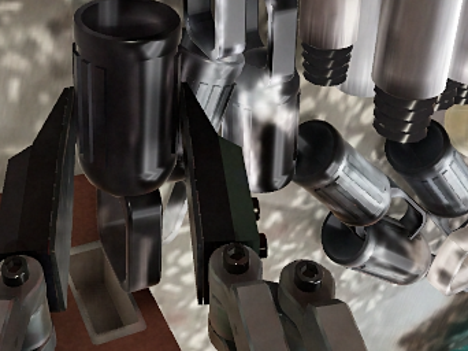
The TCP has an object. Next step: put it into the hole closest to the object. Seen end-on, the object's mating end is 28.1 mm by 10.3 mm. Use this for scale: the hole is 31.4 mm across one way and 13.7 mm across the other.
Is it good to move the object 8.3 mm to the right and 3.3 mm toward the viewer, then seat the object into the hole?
Not yet. That move goes the wrong way. Move the object 8.3 mm to the left and 3.3 mm toward the viewer. Then push it straight in.
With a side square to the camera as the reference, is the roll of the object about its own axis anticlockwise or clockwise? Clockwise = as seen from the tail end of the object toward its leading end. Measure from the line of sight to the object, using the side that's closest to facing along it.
anticlockwise
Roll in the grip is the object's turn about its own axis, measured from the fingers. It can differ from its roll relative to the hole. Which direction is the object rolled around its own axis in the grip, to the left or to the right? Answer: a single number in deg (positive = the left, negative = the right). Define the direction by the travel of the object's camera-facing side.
-21
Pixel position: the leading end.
(127, 267)
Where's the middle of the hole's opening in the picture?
(99, 287)
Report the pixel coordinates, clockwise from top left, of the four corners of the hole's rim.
(62, 257), (104, 246), (140, 321), (94, 335)
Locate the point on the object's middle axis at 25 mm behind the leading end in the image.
(129, 200)
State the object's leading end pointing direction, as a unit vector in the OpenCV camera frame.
[-0.04, 0.91, 0.42]
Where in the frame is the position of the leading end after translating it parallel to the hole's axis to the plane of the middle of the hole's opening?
(127, 278)
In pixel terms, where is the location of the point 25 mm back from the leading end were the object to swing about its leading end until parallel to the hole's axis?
(128, 201)
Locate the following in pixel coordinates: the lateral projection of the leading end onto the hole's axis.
(99, 276)
